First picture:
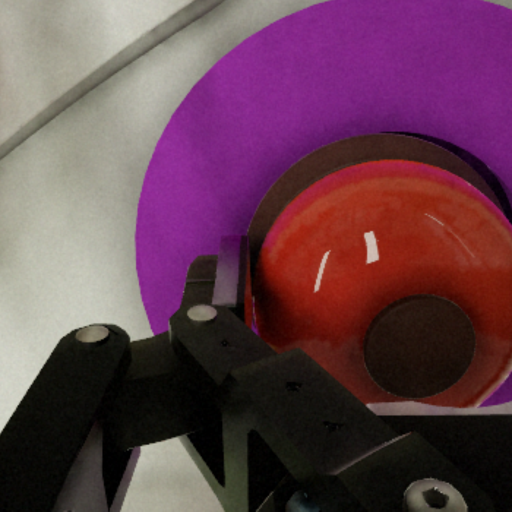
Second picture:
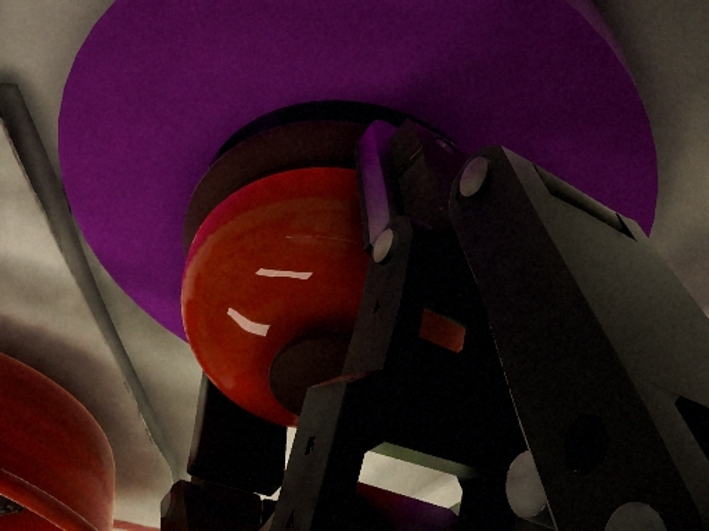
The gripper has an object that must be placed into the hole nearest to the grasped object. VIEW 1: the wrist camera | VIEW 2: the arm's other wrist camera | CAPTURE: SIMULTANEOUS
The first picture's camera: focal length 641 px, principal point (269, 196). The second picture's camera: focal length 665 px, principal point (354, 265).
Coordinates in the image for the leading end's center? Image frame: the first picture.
(374, 266)
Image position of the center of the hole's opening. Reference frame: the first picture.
(391, 266)
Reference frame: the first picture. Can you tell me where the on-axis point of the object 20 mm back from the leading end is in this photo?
(391, 297)
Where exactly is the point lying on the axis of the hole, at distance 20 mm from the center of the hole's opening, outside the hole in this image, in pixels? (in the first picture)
(397, 295)
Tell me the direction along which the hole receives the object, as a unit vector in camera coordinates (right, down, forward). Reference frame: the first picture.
[0.11, -0.24, 0.96]
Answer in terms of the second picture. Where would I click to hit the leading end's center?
(331, 251)
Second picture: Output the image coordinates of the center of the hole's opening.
(347, 231)
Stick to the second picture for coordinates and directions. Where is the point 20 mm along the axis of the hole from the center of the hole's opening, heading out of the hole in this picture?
(336, 289)
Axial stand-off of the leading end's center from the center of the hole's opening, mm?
4.1 mm
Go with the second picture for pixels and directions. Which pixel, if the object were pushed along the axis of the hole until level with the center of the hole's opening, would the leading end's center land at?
(333, 240)
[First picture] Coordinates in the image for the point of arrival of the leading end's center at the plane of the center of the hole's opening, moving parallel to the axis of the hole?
(373, 261)
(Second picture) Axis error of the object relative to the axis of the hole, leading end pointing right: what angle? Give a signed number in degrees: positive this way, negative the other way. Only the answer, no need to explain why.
-4
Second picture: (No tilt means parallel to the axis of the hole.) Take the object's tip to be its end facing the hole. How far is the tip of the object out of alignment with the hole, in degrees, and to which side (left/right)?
4 degrees, left
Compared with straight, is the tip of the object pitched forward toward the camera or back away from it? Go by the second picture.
The tip is pitched back away from the camera.
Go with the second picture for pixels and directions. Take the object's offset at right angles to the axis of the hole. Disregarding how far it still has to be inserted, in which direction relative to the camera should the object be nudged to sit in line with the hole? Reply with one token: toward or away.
toward
